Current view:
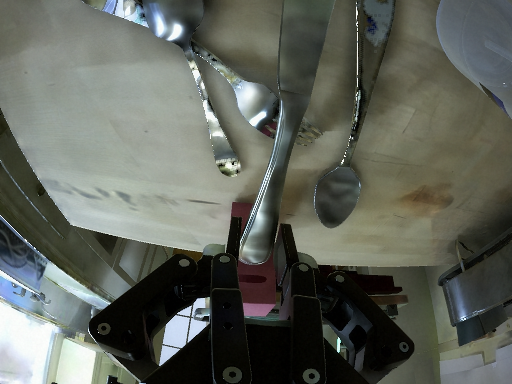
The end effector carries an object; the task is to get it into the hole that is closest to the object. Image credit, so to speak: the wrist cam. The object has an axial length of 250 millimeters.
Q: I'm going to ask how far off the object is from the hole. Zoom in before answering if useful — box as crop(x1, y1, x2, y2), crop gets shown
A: crop(140, 190, 300, 350)
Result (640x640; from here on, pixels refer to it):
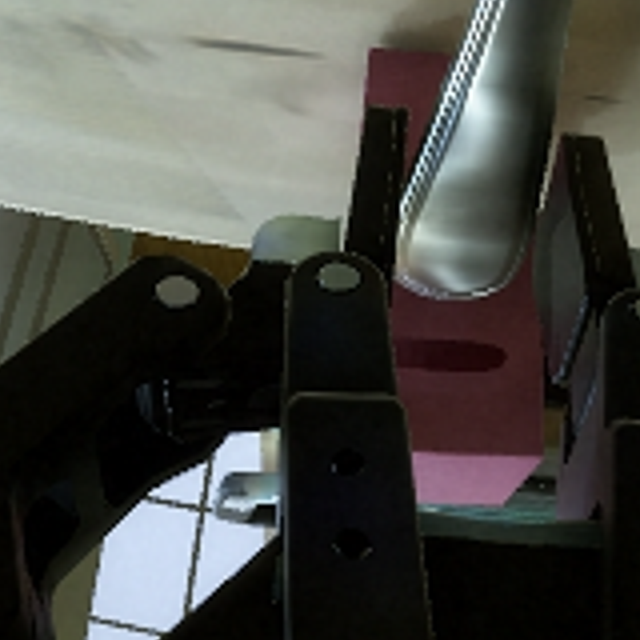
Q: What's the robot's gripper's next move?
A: Tilt the object's rear end 10 degrees toward the camera, pivoting on its leading end. Move the object 2.3 mm right and 6.9 mm toward the camera. Then guide it straight in.
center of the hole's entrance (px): (441, 355)
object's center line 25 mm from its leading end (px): (467, 211)
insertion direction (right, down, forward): [-0.11, 0.64, 0.76]
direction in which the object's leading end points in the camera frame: [-0.16, 0.76, 0.63]
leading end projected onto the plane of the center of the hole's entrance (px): (438, 321)
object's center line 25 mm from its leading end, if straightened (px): (460, 234)
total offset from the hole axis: 7.3 mm
